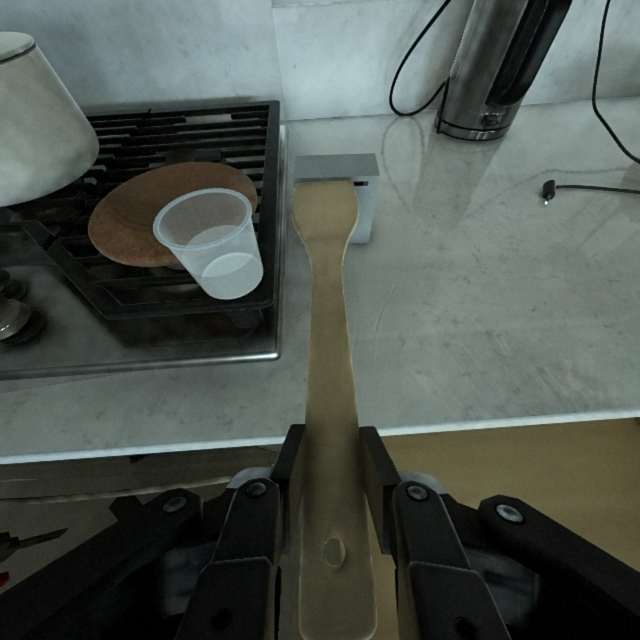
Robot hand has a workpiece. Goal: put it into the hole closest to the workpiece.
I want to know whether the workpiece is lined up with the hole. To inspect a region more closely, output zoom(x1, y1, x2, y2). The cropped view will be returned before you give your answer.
zoom(180, 140, 440, 400)
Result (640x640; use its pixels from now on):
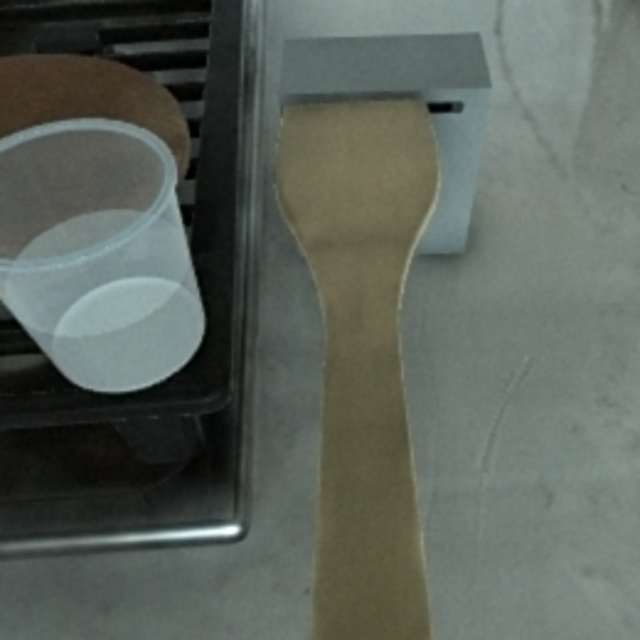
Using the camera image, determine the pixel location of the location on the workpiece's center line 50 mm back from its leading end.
(356, 168)
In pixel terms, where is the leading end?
(354, 104)
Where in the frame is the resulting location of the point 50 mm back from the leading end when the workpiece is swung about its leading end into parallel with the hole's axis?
(354, 177)
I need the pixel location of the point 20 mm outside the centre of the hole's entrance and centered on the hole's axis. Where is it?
(381, 137)
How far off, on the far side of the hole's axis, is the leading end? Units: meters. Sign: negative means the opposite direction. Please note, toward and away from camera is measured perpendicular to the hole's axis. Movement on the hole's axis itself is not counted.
-0.0031
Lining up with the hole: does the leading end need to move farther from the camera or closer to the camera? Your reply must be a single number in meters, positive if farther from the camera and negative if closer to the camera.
0.0031
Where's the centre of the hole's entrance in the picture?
(379, 109)
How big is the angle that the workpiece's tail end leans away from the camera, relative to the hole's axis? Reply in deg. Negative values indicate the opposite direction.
-4.3
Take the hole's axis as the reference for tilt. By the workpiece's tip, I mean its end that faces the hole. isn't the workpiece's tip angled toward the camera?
no
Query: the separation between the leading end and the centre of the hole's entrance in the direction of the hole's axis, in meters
0.0006 m
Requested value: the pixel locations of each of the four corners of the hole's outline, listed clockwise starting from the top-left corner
(307, 106), (453, 102), (451, 112), (307, 116)
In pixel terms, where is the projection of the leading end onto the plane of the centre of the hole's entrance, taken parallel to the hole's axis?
(354, 103)
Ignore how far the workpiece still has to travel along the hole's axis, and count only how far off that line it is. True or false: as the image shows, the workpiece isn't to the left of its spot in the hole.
False
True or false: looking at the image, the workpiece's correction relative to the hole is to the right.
True
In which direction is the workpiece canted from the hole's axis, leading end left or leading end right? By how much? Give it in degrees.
left, 1.0 degrees
